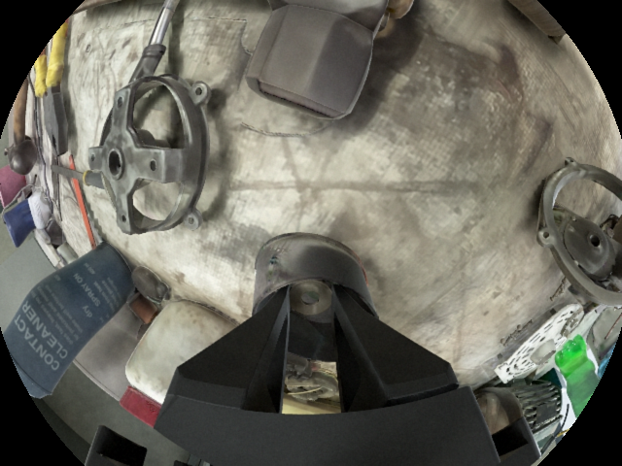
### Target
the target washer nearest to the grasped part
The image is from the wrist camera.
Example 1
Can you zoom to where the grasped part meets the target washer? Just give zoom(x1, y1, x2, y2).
zoom(250, 210, 380, 340)
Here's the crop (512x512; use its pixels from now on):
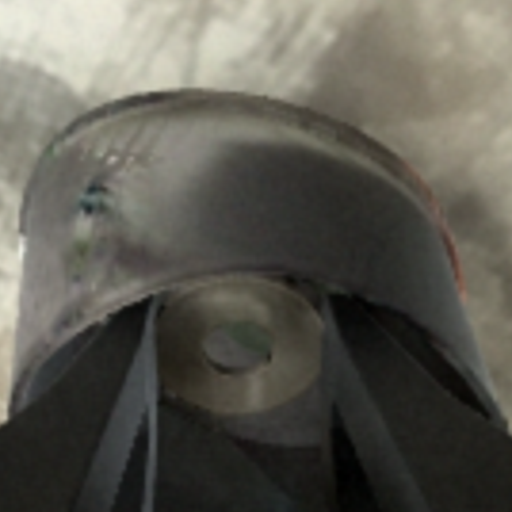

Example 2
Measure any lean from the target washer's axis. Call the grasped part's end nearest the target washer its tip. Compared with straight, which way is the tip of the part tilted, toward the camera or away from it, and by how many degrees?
Away from the camera, 9°

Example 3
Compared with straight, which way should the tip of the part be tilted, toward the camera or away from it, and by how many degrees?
Toward the camera, 9°

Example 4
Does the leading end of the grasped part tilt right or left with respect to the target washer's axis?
left

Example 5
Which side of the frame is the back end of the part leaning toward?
Right

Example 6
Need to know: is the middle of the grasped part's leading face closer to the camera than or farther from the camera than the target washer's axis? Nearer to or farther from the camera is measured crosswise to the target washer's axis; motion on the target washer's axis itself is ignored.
closer

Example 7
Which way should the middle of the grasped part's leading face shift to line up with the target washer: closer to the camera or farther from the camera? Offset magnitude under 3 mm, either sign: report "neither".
farther

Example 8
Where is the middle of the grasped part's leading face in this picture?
[238, 341]

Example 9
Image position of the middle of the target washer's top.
[287, 304]

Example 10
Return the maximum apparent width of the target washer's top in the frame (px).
164 px

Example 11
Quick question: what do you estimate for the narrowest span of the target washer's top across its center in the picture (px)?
118 px

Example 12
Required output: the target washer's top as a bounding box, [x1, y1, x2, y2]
[206, 241, 370, 360]

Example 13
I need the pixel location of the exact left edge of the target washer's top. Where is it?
[206, 289]

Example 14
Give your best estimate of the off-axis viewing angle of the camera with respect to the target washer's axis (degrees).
43°

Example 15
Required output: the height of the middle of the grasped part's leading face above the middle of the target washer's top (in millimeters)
21.4 mm

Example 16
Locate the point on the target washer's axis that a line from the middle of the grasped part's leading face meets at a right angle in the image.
[271, 405]

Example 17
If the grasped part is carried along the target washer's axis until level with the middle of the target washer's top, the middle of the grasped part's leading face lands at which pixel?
[259, 241]
